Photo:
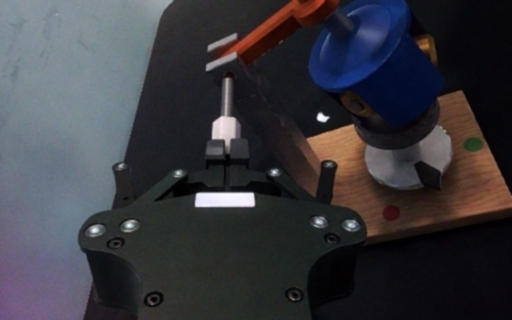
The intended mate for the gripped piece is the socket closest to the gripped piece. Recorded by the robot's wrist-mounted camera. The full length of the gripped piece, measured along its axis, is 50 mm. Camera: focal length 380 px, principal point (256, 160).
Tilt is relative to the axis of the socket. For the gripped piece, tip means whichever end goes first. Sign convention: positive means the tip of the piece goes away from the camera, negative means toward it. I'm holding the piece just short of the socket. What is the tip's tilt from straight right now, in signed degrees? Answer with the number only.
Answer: -7
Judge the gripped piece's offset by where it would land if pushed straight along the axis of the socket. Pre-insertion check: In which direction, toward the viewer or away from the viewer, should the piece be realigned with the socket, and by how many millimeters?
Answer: Away from the viewer, 5.3 mm
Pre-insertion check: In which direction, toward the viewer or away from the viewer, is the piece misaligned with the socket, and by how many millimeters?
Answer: Toward the viewer, 5.3 mm
